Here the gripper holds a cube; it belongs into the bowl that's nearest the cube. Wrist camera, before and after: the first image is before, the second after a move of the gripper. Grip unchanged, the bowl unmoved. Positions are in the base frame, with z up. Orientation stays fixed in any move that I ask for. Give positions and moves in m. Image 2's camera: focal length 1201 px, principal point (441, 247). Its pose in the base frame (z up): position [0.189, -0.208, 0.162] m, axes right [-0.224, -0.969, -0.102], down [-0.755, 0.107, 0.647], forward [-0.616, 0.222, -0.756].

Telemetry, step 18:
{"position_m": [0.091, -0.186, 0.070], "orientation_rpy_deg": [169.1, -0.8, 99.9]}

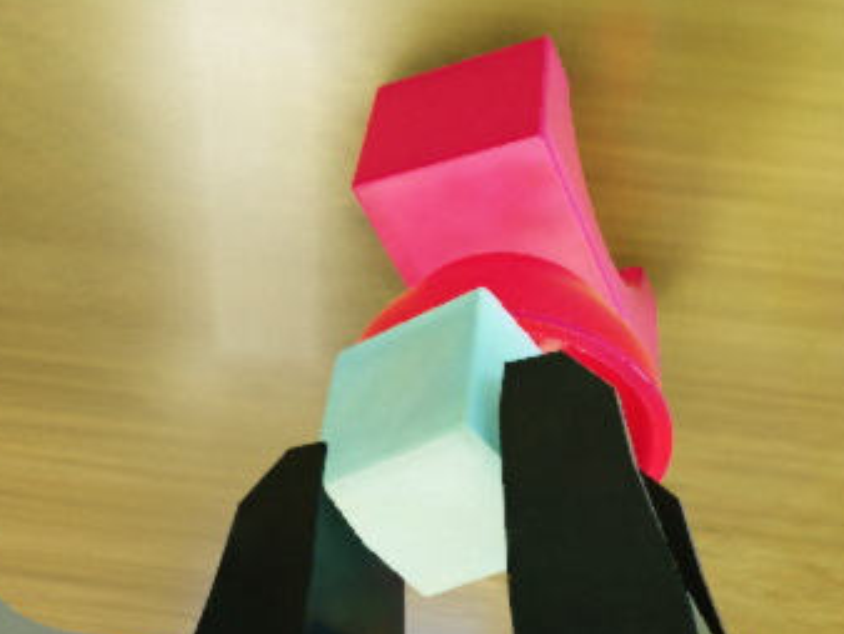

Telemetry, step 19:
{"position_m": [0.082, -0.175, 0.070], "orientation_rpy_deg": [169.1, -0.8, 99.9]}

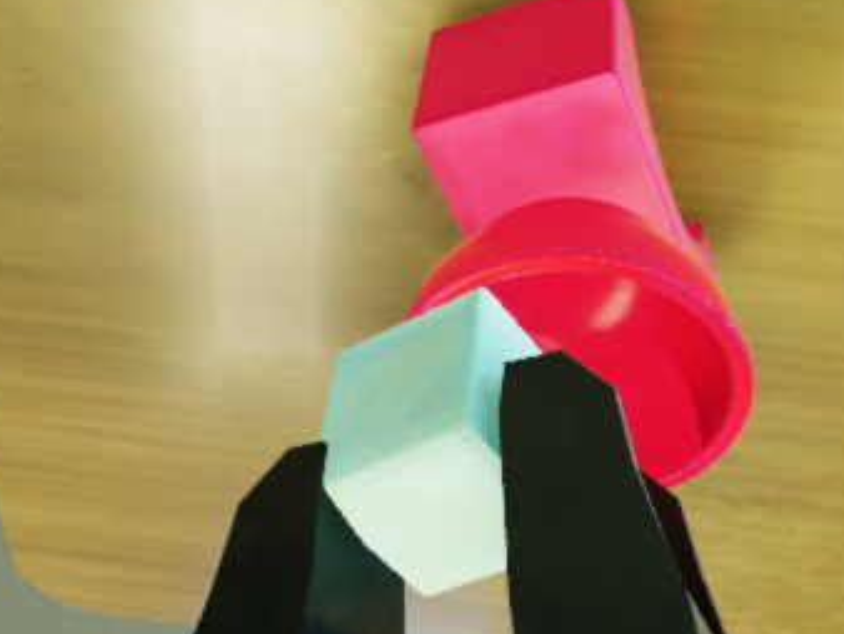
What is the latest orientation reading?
[169.1, -0.8, 99.9]
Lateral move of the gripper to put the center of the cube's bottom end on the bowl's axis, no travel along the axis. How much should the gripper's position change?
[-0.006, -0.013, 0.000]
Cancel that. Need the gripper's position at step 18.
[0.091, -0.186, 0.070]
